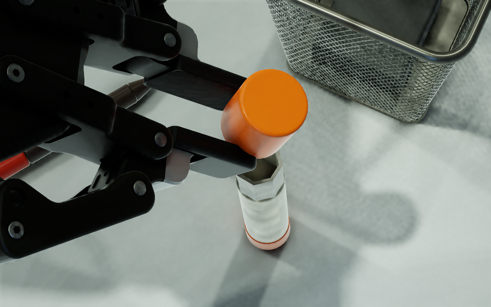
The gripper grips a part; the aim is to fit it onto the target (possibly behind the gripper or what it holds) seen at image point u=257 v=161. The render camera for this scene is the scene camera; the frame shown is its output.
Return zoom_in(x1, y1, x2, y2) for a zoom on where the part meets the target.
zoom_in(160, 50, 330, 220)
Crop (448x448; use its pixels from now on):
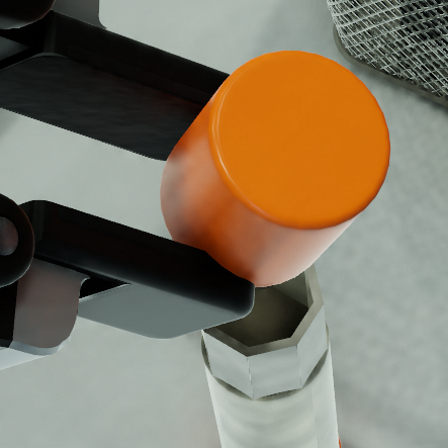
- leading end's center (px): (245, 203)
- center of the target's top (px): (258, 294)
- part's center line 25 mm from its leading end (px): (299, 140)
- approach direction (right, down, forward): [0.05, 0.33, 0.94]
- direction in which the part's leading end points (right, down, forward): [-0.27, 0.30, 0.91]
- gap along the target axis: 38.1 mm
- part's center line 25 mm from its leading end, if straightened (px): (236, 134)
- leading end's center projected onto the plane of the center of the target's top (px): (256, 295)
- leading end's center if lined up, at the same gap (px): (246, 202)
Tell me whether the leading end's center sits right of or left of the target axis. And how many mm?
left, 0.3 mm
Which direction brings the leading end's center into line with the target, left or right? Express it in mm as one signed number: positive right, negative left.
+0.3
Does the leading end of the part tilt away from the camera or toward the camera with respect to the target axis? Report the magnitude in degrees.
away, 3 deg
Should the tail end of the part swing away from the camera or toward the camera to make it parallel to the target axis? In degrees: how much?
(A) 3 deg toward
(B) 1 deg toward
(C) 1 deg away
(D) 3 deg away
D
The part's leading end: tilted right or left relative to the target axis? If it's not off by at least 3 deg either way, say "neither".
left
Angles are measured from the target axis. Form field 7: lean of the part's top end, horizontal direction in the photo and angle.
Right, 18°
